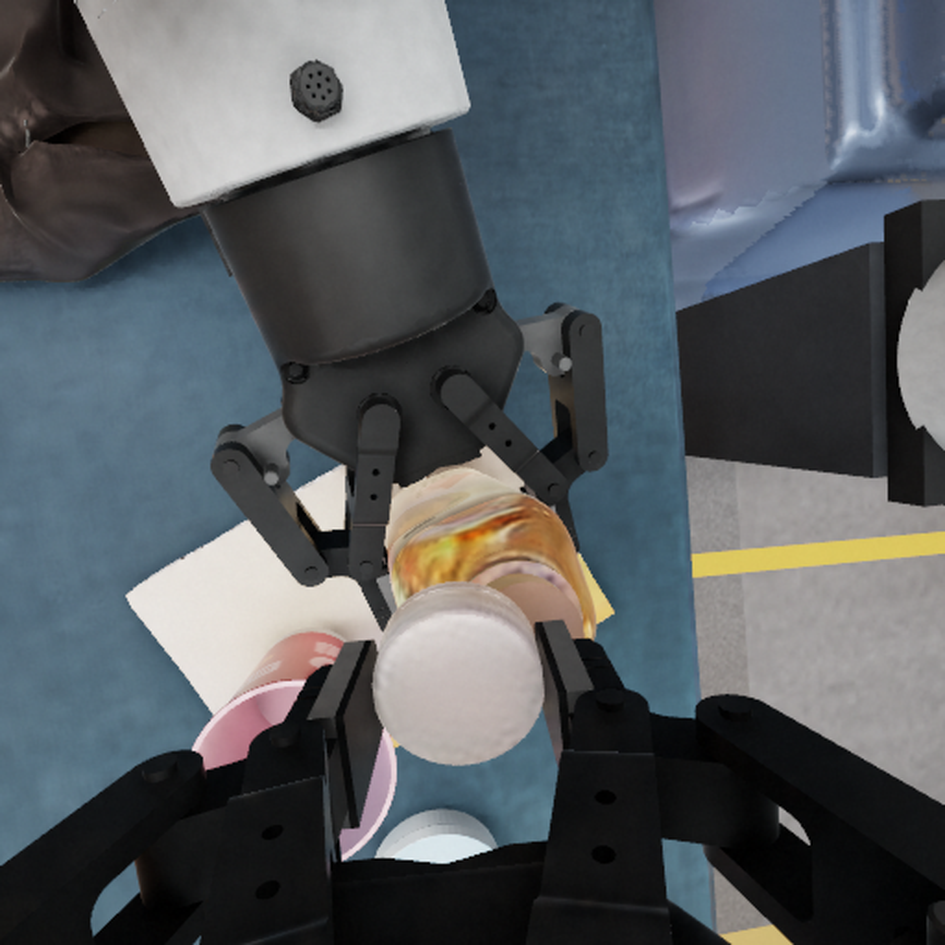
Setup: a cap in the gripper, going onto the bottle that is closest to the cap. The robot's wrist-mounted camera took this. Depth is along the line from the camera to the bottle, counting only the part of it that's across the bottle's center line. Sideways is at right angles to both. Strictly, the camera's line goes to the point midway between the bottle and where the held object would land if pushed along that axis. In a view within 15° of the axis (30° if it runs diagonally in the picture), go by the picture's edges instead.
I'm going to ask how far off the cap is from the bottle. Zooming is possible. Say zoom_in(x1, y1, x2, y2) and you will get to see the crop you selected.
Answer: zoom_in(240, 430, 710, 900)
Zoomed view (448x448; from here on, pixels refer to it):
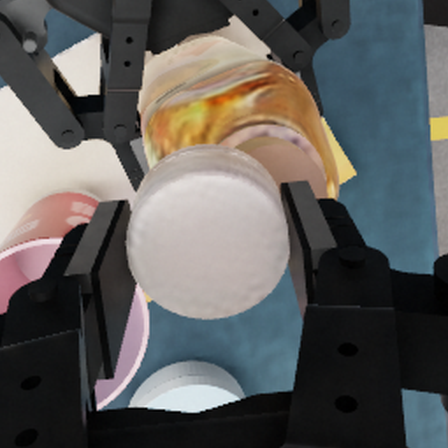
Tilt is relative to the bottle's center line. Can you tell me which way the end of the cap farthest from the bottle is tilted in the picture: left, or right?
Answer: Left
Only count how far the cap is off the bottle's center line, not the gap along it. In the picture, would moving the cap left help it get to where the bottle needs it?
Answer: No
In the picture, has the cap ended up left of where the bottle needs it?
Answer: Yes
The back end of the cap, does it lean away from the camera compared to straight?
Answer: Yes
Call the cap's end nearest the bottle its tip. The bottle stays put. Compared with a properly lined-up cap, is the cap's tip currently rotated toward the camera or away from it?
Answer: The tip is rotated 4° toward the camera.
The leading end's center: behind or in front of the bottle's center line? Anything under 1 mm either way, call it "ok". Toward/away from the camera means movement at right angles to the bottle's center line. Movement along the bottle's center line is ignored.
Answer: In front
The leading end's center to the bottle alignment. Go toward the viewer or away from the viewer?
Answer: Away
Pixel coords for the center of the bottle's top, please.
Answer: (273, 202)
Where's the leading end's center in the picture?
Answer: (208, 212)
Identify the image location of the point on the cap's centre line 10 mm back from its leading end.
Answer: (208, 233)
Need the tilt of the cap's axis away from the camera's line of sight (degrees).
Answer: 30
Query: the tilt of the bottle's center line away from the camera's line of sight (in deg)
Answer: 24
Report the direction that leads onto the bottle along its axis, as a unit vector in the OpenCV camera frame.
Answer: [-0.15, -0.09, 0.98]
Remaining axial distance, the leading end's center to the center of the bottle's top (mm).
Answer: 5.5 mm
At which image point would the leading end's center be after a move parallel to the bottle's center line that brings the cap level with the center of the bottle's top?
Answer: (205, 205)
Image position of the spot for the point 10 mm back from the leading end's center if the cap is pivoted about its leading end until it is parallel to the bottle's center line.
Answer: (213, 228)
